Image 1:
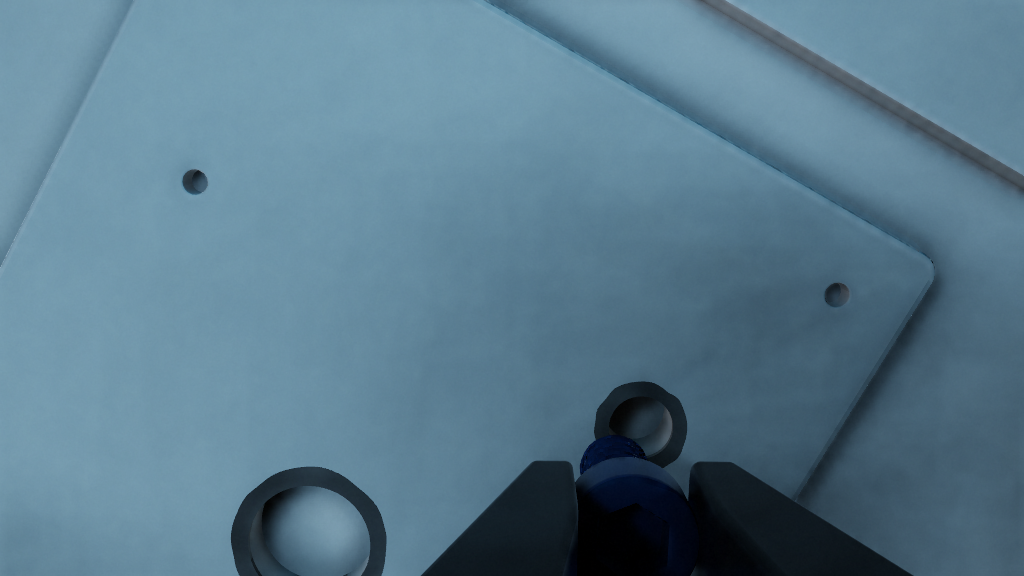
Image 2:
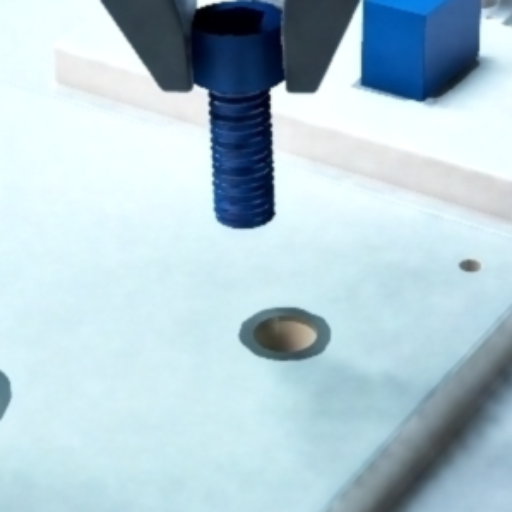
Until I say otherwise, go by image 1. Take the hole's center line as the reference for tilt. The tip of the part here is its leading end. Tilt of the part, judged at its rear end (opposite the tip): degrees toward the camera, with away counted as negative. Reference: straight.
5°
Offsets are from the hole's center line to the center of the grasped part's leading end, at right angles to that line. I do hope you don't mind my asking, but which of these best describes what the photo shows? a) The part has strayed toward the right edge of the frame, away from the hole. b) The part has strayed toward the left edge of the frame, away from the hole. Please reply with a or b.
b
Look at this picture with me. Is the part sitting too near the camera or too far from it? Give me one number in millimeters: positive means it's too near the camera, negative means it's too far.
+2 mm
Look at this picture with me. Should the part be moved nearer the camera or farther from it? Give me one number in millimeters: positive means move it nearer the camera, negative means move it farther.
-2 mm
